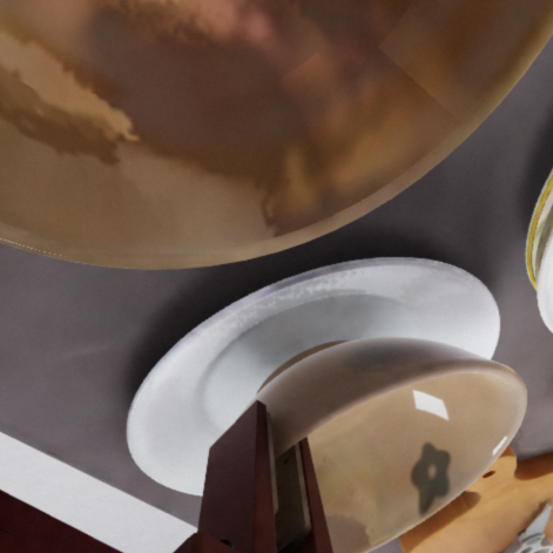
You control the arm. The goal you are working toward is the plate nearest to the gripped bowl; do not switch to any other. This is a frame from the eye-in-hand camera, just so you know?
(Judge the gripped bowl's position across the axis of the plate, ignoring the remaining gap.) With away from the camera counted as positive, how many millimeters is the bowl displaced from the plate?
-24.5 mm
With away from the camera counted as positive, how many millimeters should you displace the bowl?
24.5 mm
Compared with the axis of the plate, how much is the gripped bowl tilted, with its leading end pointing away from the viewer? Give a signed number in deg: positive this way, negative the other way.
1
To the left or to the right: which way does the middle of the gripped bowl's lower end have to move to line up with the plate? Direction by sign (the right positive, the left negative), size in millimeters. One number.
0.5
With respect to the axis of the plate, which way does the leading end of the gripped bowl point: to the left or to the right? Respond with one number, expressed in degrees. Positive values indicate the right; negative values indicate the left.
-6
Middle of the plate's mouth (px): (322, 402)
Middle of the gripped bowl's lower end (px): (315, 389)
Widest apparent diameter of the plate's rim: 381 px
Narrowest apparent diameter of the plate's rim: 190 px
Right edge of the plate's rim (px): (494, 332)
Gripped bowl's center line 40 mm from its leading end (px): (361, 470)
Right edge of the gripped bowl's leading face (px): (376, 357)
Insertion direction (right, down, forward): [-0.28, -0.71, 0.65]
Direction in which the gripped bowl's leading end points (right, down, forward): [-0.38, -0.65, 0.66]
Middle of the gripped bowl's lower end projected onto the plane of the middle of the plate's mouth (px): (311, 377)
